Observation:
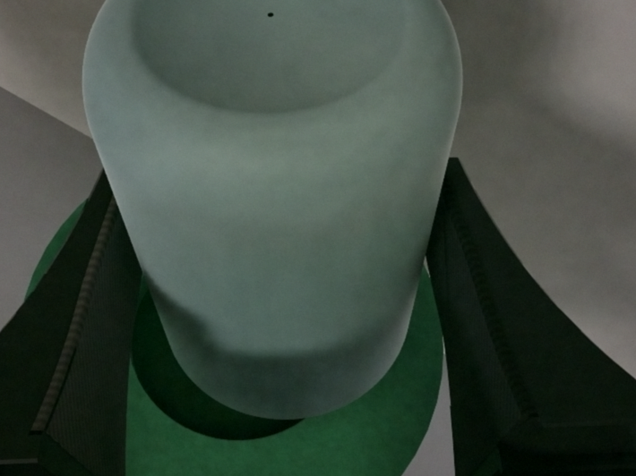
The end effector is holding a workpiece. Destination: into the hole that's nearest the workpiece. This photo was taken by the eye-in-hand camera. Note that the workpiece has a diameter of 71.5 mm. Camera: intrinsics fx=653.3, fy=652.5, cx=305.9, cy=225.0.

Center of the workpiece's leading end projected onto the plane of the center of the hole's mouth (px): (275, 325)
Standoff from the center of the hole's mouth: 30.6 mm
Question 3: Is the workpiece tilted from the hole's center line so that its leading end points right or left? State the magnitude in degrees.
Right, 11°
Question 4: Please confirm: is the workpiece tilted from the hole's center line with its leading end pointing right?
Yes
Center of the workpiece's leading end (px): (287, 298)
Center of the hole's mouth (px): (240, 325)
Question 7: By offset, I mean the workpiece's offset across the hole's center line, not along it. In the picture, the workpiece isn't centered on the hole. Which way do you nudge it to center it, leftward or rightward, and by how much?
Leftward, 11.2 mm
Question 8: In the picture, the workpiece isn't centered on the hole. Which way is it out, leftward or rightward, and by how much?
Rightward, 11.2 mm
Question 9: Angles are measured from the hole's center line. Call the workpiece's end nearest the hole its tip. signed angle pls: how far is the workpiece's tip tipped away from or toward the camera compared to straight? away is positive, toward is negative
-7°
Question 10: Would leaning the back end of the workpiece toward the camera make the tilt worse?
No
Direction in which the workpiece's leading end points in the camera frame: [0.00, 0.55, 0.83]
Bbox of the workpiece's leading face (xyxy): [164, 199, 409, 420]
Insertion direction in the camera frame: [-0.15, 0.40, 0.90]
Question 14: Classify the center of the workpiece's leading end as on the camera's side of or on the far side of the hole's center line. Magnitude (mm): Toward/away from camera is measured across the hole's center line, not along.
Far side, 3.3 mm
